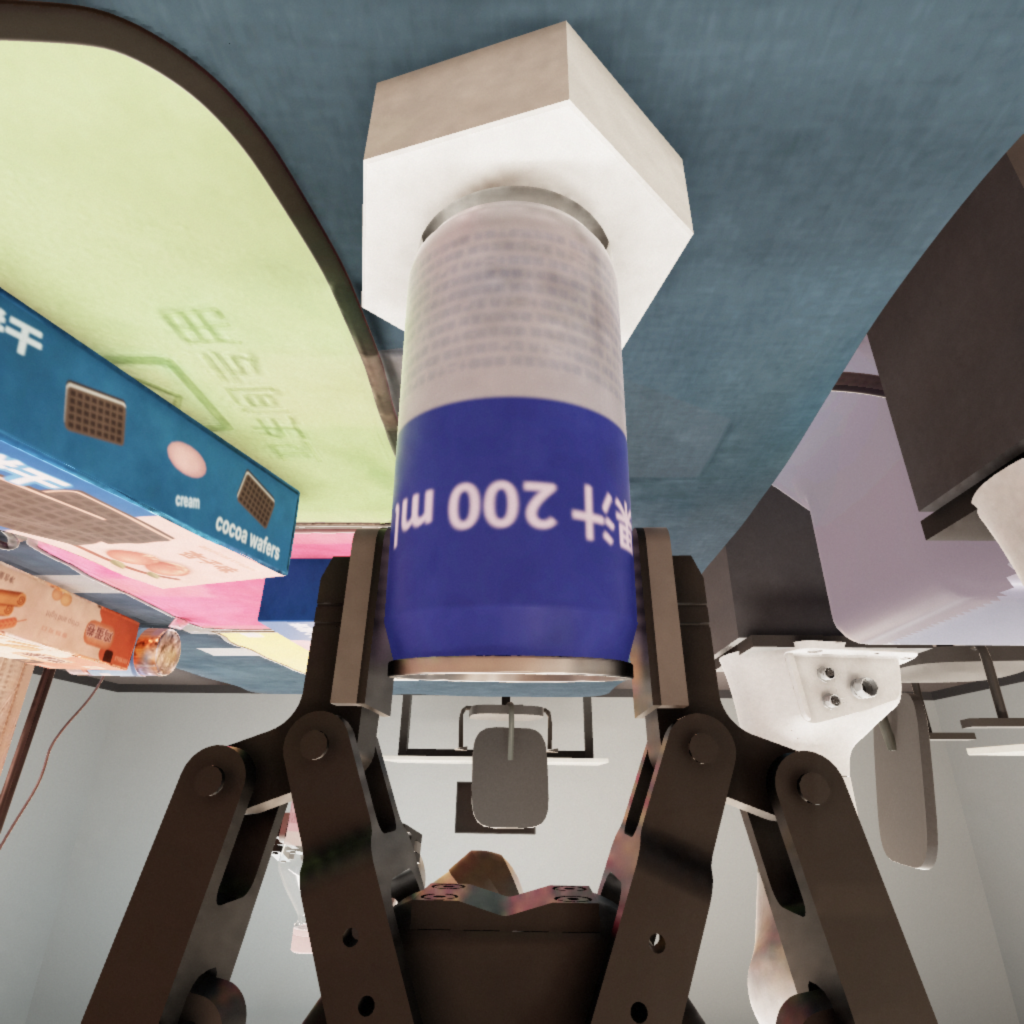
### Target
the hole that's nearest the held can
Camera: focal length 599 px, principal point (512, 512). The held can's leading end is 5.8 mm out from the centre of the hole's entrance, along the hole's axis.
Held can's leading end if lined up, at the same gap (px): (514, 290)
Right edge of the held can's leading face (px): (603, 270)
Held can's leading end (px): (513, 269)

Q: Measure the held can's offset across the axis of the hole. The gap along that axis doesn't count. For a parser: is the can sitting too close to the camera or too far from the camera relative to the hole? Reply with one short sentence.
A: It is too close to the camera.
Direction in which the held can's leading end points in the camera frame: [0.01, -0.95, 0.30]
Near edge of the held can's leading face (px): (514, 196)
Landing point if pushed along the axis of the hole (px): (513, 253)

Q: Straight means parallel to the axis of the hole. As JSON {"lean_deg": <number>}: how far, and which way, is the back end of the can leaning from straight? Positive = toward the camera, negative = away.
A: {"lean_deg": -7}

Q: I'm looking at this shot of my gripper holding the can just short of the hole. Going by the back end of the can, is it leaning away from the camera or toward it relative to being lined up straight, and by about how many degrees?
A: Away from the camera, 7°
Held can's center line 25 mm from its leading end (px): (512, 352)
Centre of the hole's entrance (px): (514, 274)
